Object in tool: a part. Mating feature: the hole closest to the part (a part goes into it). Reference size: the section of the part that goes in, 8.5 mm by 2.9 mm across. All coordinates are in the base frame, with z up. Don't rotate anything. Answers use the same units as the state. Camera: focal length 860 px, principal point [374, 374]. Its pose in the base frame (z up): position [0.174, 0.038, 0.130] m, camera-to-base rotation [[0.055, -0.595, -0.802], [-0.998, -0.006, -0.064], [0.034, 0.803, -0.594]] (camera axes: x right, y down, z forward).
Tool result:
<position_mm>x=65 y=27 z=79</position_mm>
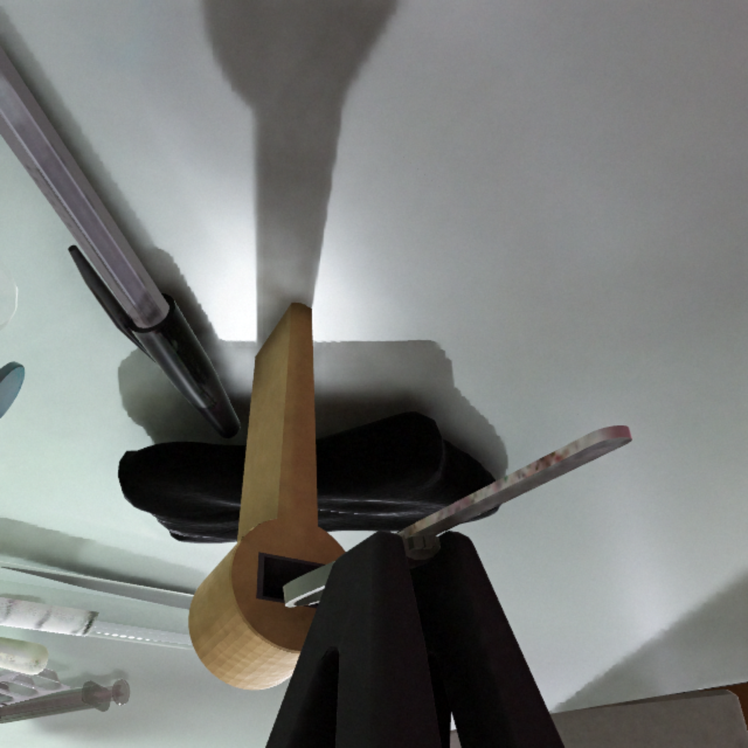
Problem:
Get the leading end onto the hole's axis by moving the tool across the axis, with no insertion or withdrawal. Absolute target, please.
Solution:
x=64 y=25 z=73
